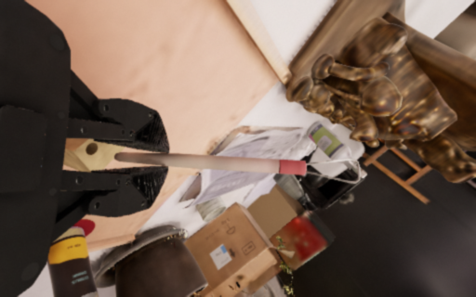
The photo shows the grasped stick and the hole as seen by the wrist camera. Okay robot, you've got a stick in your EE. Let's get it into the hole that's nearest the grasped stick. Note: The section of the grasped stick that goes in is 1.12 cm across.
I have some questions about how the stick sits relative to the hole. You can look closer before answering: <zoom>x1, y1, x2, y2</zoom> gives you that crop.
<zoom>70, 100, 170, 200</zoom>
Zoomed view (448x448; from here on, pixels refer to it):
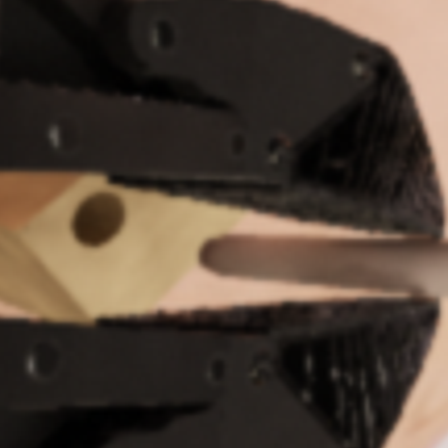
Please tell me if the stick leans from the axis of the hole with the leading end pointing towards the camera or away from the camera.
Towards
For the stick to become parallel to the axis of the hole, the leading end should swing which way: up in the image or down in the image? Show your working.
Leading end at (208, 254)
30 mm back along its center line: (349, 263)
If it were straight, that would be at (328, 296)
The difference has a component of 39.2 px up in the image
At about 5.15 px/mm, that's 39.2 / 5.15 = 7.6 mm
Its back end leans asin(7.6 / 30) = 15° that way, so its leading end points down in the image
So: Up
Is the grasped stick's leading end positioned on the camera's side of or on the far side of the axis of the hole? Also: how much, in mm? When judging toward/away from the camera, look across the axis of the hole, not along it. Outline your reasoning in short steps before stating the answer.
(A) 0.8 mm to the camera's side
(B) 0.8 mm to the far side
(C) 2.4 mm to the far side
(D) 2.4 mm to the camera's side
Leading end at (208, 254), hole at (99, 219)
Gap along the axis ≈ 26.4 mm
Pushed straight in, it lands at (109, 219)
Its miss has a component of 9.6 px away from the camera
Scale that way ≈ 4.08 px/mm
Offset = 9.6 / 4.08 = 2.4 mm
So: C
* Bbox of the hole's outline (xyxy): [71, 191, 125, 246]
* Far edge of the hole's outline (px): (122, 227)
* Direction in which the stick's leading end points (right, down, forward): [-1.00, -0.05, 0.07]
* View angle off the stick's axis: 56 deg
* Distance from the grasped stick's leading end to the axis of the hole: 2.4 mm
